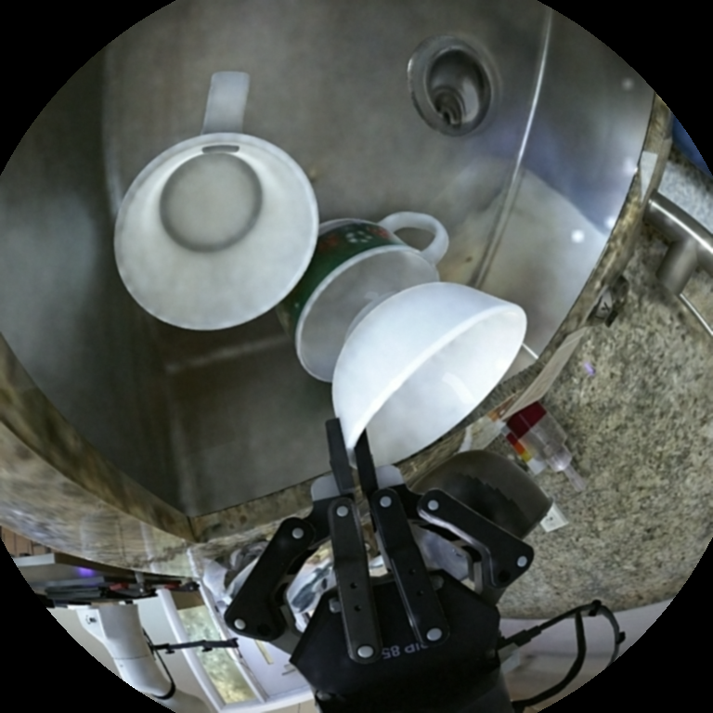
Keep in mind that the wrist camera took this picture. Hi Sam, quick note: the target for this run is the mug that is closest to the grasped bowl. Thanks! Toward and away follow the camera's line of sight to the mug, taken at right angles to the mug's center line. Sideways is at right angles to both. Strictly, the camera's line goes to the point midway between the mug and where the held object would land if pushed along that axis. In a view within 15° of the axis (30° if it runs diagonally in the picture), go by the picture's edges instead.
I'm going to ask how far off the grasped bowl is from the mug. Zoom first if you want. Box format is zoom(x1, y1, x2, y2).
zoom(190, 190, 520, 520)
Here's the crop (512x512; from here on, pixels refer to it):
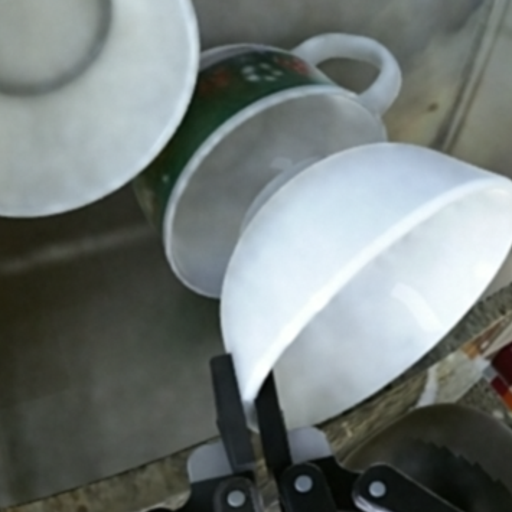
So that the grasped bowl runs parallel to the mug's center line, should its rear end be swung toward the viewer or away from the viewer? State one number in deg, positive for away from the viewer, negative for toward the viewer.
0
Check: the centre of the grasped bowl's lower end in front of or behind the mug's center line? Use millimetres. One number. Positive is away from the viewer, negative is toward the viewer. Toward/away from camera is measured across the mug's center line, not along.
-6.0
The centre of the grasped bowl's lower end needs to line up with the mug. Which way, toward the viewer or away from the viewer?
away
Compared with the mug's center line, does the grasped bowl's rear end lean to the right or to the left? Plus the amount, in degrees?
1° right
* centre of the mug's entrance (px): (290, 208)
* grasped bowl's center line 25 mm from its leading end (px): (337, 255)
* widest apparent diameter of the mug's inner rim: 248 px
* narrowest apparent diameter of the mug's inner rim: 157 px
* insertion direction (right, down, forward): [-0.48, -0.67, 0.57]
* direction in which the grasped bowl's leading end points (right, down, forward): [-0.49, -0.65, 0.58]
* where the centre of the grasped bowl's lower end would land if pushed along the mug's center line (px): (287, 200)
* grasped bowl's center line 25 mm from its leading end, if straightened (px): (336, 256)
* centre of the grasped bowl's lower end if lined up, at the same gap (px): (305, 225)
